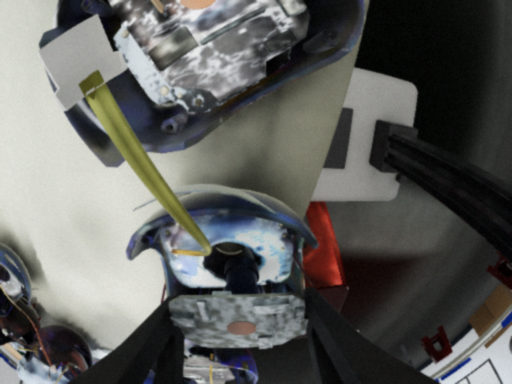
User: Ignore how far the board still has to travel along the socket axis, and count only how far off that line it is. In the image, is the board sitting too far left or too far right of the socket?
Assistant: Right
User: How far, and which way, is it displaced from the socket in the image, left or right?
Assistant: 5.9 mm right
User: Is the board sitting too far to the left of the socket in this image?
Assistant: No
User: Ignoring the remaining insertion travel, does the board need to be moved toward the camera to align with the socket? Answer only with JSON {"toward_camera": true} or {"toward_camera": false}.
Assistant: {"toward_camera": true}
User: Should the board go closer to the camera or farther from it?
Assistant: Closer
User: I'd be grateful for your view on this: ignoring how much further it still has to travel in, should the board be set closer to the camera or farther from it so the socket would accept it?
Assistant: closer
